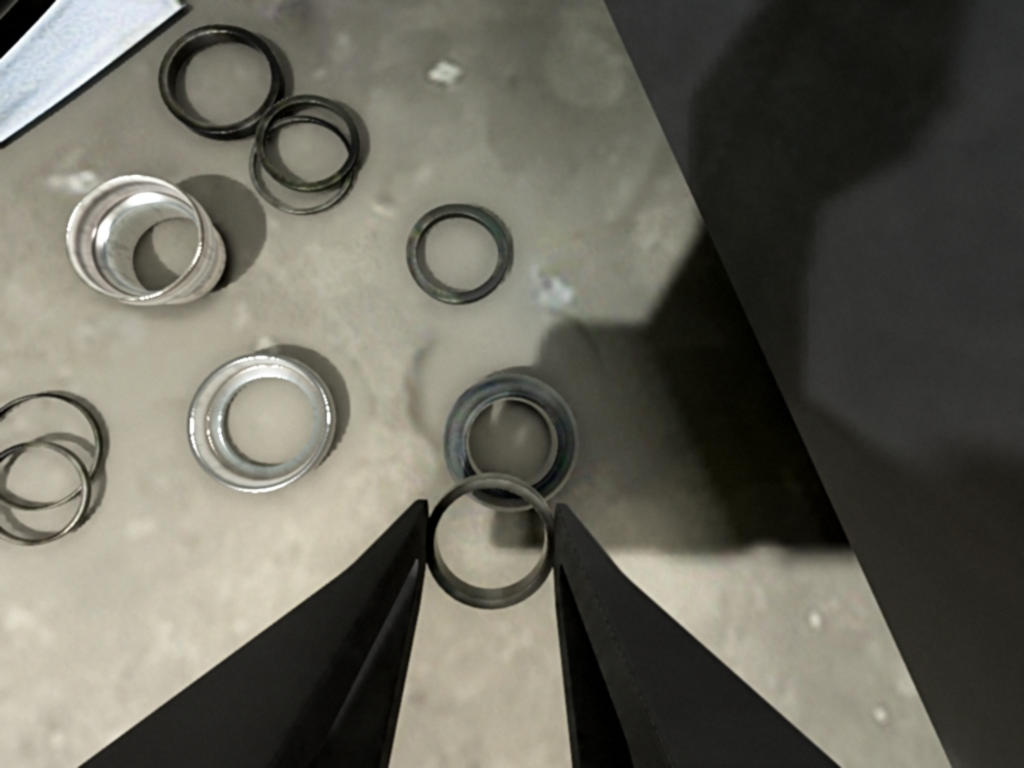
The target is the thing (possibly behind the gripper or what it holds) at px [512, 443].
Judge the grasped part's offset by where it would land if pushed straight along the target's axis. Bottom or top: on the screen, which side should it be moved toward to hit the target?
top

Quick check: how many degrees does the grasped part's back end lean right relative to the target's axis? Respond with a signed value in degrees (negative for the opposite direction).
-2

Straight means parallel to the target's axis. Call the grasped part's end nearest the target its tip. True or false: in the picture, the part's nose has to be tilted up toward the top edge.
False

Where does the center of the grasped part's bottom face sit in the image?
[491, 535]

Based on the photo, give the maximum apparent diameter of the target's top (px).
114 px

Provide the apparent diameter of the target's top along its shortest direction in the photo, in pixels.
111 px

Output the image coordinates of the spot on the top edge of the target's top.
[512, 387]

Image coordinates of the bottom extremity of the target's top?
[512, 501]

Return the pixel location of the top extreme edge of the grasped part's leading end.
[491, 472]

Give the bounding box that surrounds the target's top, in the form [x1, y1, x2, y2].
[455, 387, 568, 500]

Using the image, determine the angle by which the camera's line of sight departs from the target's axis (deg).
5°

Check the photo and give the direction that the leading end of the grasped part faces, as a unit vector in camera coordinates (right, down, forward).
[-0.02, -0.03, 1.00]

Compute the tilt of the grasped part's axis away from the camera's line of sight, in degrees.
23°

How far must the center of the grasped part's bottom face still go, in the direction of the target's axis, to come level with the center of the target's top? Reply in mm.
Unclear from nearly end-on: probably 8 to 22 mm. A look from the side would settle it.

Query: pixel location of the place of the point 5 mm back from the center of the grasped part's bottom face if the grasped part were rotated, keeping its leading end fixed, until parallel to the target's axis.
[491, 540]

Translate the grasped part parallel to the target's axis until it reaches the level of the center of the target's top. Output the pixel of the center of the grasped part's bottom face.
[491, 519]

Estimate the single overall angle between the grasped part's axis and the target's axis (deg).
7°
